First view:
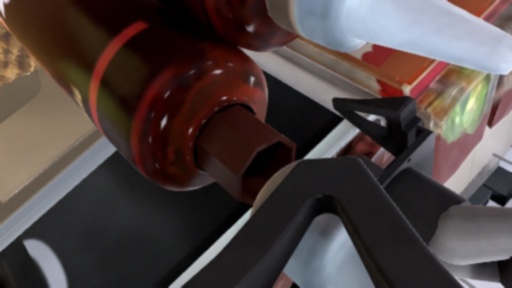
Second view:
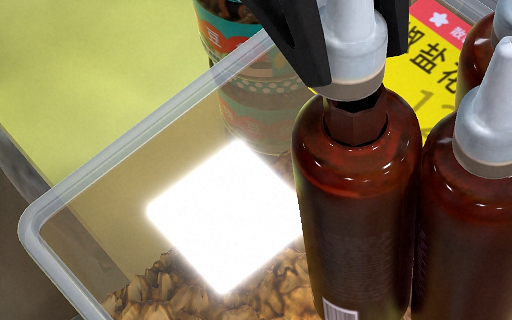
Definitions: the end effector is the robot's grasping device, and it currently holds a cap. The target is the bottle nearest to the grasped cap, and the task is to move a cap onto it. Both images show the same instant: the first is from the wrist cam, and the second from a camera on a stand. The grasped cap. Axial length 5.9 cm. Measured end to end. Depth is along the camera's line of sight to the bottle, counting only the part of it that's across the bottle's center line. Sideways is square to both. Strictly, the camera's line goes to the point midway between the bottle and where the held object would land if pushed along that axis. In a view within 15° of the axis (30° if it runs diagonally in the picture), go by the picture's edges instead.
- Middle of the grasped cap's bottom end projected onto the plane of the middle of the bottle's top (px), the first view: [264, 182]
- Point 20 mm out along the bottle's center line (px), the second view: [353, 55]
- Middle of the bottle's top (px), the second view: [354, 90]
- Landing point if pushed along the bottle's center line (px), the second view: [344, 91]
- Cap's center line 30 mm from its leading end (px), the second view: [349, 6]
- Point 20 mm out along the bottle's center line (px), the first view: [320, 214]
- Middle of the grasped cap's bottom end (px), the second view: [343, 72]
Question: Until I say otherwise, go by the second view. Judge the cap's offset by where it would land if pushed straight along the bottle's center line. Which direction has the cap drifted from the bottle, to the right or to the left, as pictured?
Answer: It has drifted to the left.
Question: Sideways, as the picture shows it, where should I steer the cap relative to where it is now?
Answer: Further right
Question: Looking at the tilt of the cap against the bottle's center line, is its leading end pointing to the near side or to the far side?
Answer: Near side
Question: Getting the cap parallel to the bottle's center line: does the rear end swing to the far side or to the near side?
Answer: Near side
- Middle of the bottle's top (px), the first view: [267, 172]
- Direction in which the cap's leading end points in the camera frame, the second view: [0.01, 0.63, 0.77]
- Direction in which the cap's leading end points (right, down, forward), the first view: [-0.57, -0.42, 0.71]
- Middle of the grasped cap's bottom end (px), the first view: [291, 205]
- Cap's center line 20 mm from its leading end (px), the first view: [346, 250]
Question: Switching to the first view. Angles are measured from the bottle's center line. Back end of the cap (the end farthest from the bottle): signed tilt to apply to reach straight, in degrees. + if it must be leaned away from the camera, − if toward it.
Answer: 9.0°
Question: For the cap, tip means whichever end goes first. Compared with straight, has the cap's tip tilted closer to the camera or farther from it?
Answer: Farther from the camera.
